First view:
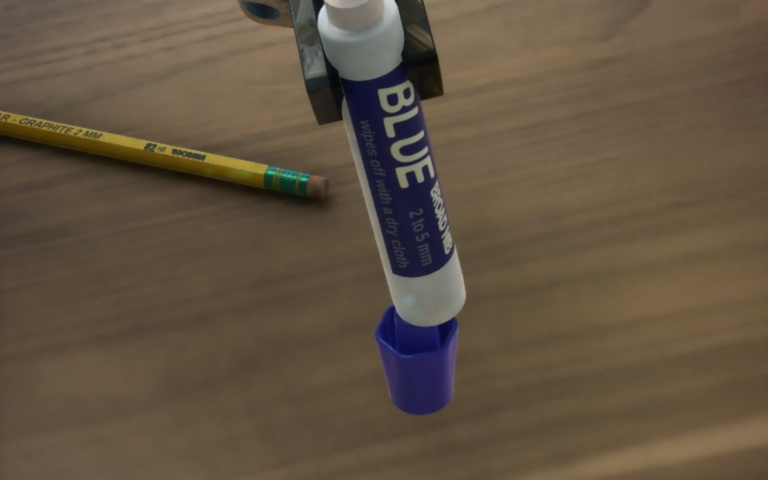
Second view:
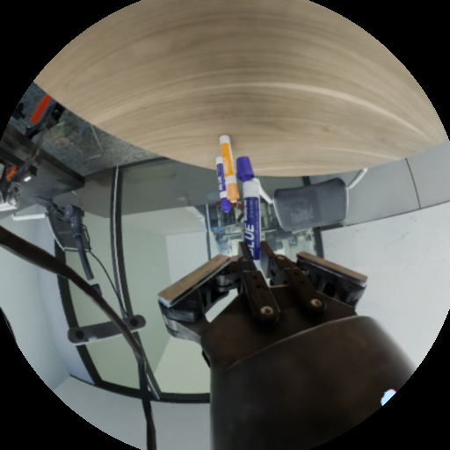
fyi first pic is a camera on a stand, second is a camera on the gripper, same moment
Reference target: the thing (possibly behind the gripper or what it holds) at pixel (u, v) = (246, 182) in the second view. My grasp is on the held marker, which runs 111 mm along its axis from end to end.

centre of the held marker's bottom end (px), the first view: [430, 299]
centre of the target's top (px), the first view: [415, 311]
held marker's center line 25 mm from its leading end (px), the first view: [411, 227]
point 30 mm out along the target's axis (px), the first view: [408, 221]
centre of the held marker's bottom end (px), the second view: [250, 183]
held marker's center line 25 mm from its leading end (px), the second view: [251, 205]
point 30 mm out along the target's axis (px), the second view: [251, 208]
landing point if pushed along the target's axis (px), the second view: [250, 181]
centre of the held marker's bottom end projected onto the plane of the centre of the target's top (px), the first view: [430, 306]
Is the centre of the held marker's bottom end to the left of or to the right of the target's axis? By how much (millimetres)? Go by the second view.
4.1 mm right
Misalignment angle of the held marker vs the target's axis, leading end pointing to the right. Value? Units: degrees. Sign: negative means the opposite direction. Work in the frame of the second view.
7
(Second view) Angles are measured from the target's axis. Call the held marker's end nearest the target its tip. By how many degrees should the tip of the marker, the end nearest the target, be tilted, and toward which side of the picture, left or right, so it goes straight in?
7° to the left
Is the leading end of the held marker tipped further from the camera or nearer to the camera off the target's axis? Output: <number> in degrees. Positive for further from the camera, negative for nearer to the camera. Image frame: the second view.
2
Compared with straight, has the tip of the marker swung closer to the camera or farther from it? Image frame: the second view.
farther
